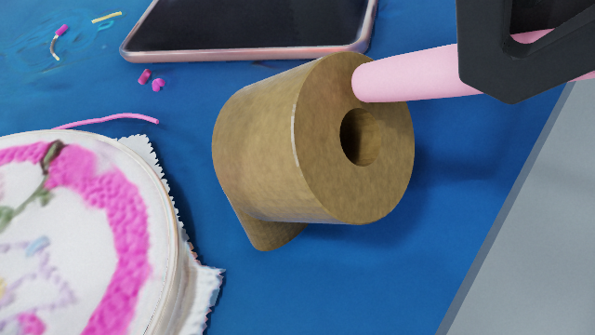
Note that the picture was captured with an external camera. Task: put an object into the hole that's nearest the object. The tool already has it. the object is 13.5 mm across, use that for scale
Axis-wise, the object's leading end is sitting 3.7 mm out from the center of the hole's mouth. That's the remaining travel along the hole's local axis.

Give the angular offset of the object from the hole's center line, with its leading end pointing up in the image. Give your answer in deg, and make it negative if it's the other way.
6

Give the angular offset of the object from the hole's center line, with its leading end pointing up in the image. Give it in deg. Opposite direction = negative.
6

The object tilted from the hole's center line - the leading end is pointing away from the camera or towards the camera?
Towards

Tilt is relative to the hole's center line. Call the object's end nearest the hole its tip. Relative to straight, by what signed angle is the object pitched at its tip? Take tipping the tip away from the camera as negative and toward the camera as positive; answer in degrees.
+5°

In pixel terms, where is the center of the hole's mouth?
[361, 137]

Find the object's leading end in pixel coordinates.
[362, 83]

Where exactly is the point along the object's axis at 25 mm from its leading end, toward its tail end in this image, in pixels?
[436, 73]

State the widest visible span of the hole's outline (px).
59 px

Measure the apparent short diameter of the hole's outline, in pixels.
41 px

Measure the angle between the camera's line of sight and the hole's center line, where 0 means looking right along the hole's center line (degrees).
47°

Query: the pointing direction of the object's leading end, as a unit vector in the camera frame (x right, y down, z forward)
[-0.70, -0.02, 0.71]

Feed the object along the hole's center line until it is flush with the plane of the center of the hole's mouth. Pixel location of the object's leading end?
[353, 86]
